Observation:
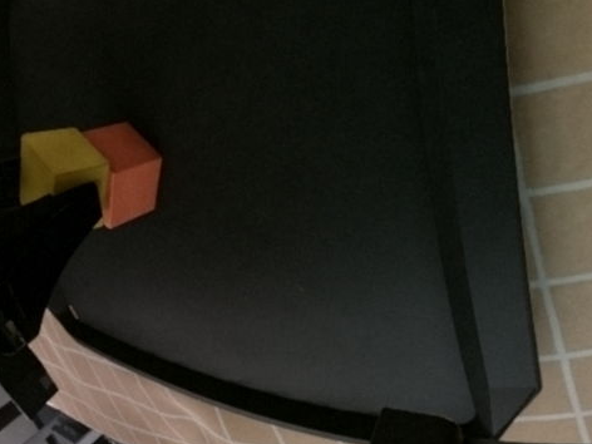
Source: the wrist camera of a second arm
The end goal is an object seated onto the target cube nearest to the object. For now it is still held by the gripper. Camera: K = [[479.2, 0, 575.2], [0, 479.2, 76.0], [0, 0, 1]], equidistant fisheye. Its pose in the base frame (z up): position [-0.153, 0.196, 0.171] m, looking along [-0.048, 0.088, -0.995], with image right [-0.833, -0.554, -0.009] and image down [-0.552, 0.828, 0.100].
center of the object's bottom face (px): [88, 176]
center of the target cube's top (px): [92, 181]
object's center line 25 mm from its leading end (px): [50, 185]
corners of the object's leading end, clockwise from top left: [75, 126], [111, 162], [104, 225], [69, 187]
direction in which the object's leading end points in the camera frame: [-0.04, -0.01, 1.00]
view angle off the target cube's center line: 61°
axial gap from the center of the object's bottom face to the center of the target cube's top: 3 mm
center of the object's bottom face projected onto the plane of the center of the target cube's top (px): [92, 174]
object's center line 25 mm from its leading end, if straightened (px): [49, 189]
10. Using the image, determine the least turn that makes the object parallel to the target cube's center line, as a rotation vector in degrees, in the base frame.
[-6, -1, 0]
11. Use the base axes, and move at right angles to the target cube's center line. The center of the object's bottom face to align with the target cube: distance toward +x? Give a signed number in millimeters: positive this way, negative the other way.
-1
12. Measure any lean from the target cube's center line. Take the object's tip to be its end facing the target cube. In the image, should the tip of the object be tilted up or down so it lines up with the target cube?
up
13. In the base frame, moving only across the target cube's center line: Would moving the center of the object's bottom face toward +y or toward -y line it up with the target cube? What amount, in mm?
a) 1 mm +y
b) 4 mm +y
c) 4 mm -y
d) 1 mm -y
b
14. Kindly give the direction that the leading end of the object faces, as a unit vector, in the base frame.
[-0.01, 0.10, -1.00]
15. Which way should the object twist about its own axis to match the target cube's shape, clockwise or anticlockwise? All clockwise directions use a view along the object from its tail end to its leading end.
clockwise
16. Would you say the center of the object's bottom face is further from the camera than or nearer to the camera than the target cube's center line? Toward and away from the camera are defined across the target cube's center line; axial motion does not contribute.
nearer
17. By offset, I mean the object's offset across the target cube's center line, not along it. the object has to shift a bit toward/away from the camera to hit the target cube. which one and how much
away, 2 mm
